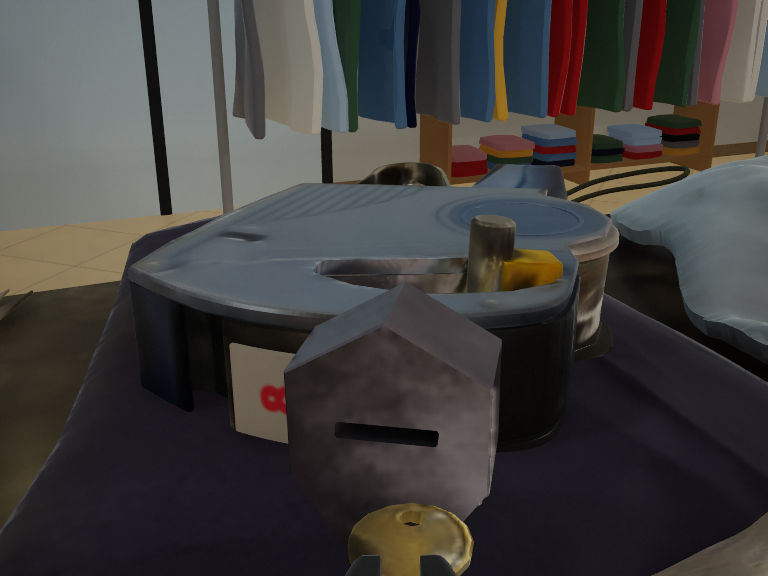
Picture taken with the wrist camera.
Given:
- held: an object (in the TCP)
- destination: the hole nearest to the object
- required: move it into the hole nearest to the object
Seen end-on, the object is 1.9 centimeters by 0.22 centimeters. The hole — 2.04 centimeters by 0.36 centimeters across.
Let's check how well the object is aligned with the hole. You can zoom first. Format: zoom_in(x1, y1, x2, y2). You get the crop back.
zoom_in(230, 206, 600, 576)
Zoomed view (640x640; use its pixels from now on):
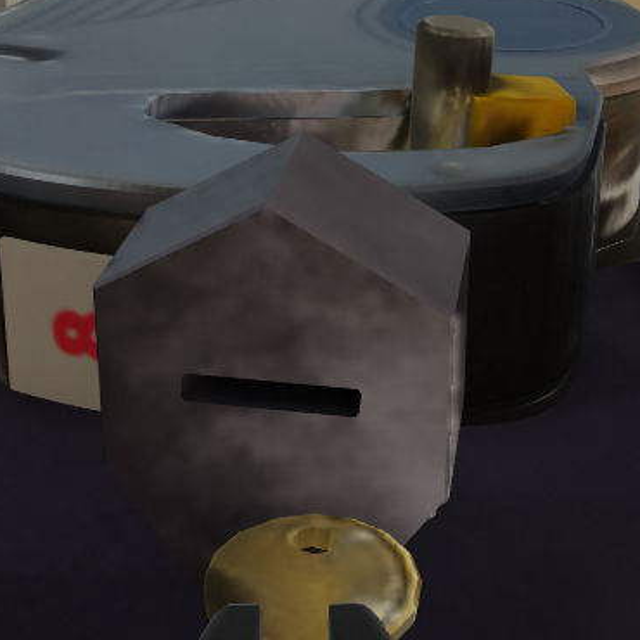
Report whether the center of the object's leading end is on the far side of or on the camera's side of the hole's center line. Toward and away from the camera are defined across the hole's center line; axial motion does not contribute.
Camera's side
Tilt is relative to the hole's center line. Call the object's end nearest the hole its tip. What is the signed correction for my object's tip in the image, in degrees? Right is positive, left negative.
9°
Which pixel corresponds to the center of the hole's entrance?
[269, 395]
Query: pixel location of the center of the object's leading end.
[311, 521]
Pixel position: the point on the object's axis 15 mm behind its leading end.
[308, 631]
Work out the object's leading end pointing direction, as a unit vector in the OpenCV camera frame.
[0.05, -0.36, 0.93]
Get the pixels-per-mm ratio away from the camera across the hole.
7.7
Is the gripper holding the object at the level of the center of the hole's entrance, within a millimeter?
No
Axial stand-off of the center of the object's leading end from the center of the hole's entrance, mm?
24.5 mm
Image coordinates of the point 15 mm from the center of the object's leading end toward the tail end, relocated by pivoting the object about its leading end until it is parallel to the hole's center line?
[279, 627]
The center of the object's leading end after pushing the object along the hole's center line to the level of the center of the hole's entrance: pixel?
[351, 387]
